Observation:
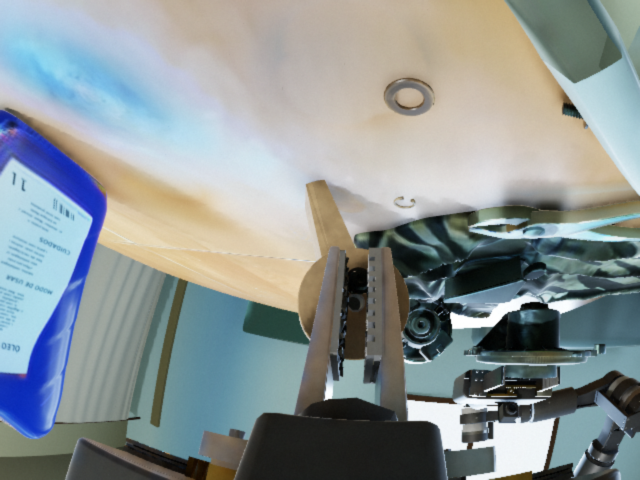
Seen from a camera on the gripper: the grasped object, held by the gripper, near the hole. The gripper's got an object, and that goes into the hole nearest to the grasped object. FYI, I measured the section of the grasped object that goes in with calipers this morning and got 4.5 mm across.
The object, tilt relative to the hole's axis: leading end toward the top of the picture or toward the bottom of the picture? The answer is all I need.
Down
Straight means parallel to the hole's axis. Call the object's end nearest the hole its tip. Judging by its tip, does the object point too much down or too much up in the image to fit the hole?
down
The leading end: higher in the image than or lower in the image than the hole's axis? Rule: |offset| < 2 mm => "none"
Higher
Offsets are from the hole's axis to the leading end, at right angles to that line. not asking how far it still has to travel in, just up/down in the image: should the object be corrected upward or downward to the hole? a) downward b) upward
a
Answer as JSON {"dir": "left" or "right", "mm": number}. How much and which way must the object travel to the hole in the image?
{"dir": "right", "mm": 3.6}
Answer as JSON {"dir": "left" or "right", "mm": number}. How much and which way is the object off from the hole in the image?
{"dir": "left", "mm": 3.6}
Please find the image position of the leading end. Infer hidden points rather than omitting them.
(353, 288)
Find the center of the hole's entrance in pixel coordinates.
(355, 302)
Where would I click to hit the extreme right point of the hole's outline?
(363, 302)
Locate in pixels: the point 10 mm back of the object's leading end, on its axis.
(360, 279)
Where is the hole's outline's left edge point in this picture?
(347, 302)
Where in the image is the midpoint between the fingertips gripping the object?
(359, 270)
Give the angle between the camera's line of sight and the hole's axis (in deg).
12
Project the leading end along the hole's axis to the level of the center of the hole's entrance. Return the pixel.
(347, 295)
